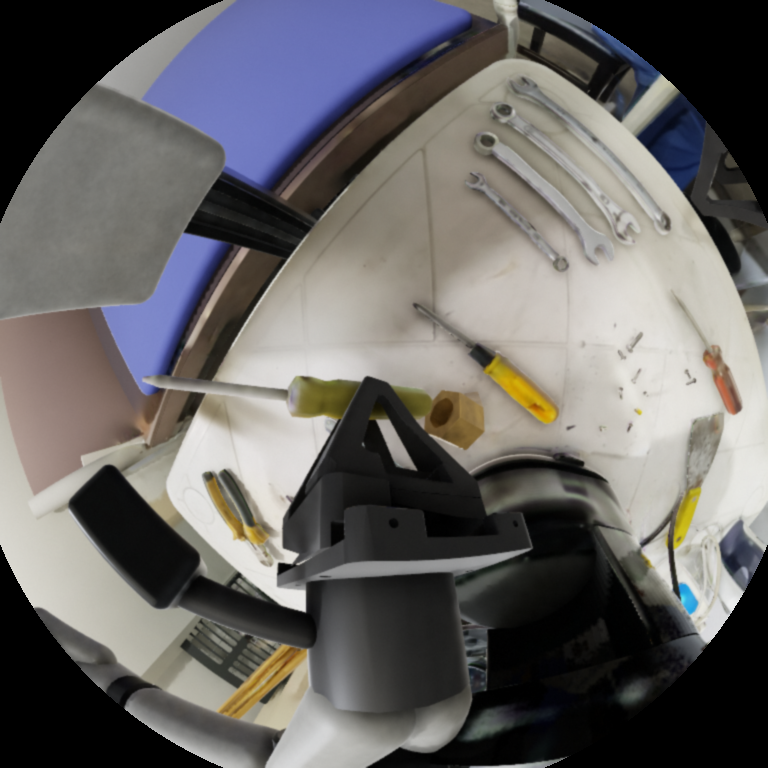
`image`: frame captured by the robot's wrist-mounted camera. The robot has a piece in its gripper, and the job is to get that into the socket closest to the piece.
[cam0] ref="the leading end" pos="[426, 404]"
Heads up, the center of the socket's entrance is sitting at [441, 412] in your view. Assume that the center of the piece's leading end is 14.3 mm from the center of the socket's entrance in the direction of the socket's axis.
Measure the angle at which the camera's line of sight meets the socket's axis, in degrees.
51 degrees
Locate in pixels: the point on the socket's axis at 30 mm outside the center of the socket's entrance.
[408, 394]
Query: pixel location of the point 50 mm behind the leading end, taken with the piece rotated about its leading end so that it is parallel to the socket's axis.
[363, 369]
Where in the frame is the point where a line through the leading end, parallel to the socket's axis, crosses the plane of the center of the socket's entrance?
[441, 412]
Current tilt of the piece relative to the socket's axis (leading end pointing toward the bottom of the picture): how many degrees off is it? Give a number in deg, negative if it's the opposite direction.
-18
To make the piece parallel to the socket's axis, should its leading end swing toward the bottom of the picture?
Yes
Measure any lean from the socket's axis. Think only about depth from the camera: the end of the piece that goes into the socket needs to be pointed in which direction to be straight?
Toward the camera
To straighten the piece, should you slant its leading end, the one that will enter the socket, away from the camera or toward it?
toward
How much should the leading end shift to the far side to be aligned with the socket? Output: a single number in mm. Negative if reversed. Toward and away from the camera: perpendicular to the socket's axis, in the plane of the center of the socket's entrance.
0.0
